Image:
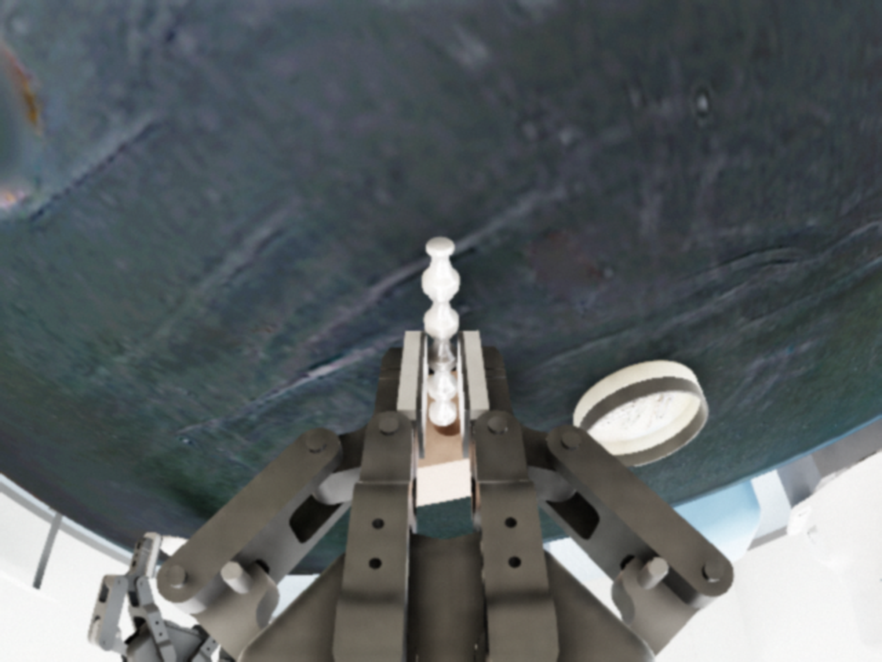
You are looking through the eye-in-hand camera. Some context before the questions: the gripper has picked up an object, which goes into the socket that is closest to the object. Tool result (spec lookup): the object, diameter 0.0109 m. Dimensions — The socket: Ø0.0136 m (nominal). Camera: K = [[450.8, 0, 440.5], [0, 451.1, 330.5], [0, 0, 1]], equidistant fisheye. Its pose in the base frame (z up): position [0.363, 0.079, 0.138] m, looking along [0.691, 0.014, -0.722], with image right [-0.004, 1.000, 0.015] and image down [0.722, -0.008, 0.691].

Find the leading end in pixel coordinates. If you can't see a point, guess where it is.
(442, 415)
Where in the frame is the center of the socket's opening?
(449, 422)
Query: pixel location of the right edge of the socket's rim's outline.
(465, 422)
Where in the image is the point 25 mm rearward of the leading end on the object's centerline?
(442, 374)
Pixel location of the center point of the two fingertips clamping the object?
(442, 366)
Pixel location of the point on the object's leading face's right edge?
(456, 415)
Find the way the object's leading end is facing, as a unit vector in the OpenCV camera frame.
[0.01, 0.73, 0.69]
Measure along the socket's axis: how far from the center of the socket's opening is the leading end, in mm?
5.1 mm
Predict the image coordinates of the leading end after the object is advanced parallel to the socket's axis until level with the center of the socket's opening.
(442, 422)
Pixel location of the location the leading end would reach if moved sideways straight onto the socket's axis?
(449, 415)
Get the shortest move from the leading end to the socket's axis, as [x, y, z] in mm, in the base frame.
[0.0, 2.7, 0.1]
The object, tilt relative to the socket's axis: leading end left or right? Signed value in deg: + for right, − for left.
1
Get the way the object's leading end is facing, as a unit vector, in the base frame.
[1.00, 0.02, 0.00]
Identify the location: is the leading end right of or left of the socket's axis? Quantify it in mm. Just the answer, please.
2.7 mm left
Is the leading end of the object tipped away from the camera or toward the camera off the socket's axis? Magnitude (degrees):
0 deg
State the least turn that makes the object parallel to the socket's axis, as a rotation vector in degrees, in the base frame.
[0, 0, -1]
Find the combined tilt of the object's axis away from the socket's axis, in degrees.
1
